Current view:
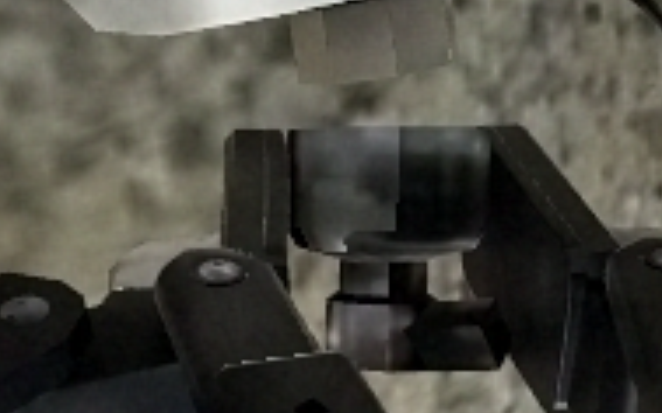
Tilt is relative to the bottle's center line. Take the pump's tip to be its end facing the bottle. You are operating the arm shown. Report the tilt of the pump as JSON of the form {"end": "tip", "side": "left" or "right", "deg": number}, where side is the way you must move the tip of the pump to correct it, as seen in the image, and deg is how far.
{"end": "tip", "side": "left", "deg": 10}
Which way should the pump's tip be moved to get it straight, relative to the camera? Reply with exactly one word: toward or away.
toward
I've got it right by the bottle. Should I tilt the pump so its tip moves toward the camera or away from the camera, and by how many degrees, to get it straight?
Tip toward the camera, 9°
